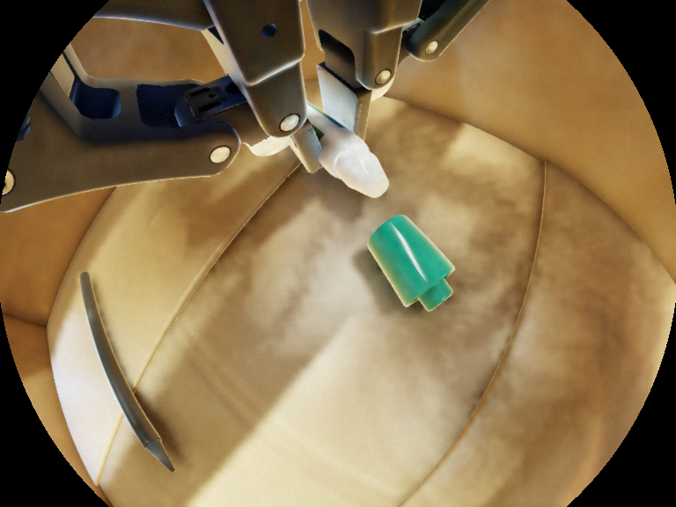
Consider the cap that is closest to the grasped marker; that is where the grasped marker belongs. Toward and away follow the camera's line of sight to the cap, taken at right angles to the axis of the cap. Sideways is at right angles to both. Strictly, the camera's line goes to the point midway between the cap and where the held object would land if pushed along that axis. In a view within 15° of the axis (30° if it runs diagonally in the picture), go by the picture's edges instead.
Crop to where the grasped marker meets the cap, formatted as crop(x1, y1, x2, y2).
crop(270, 90, 440, 260)
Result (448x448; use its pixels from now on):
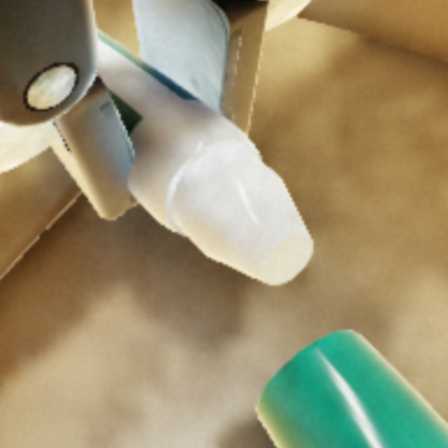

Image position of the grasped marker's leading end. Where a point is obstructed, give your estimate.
(287, 259)

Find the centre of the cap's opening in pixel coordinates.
(308, 374)

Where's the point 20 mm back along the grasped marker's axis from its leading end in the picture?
(203, 178)

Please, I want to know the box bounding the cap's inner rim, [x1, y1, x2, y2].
[259, 333, 354, 413]

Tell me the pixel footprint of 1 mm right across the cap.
8.1

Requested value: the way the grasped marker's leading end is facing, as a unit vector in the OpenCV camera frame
[0.50, 0.73, -0.47]

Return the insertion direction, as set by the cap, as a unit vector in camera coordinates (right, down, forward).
[0.52, 0.76, -0.38]

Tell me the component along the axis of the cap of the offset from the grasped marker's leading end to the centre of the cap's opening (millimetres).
12

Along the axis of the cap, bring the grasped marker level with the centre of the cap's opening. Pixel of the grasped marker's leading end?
(347, 325)

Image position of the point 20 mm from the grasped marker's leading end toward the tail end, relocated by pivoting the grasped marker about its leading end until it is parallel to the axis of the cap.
(200, 169)

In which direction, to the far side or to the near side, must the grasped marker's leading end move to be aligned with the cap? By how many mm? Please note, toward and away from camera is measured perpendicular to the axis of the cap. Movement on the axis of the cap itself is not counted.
4 mm to the far side

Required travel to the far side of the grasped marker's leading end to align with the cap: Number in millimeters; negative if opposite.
4

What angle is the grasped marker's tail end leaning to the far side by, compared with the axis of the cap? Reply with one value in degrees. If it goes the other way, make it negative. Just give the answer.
5.3

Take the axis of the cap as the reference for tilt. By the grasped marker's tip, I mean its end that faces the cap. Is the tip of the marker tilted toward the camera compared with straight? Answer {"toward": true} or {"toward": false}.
{"toward": true}

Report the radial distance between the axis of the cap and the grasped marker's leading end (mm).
9

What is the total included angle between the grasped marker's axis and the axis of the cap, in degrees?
5.5
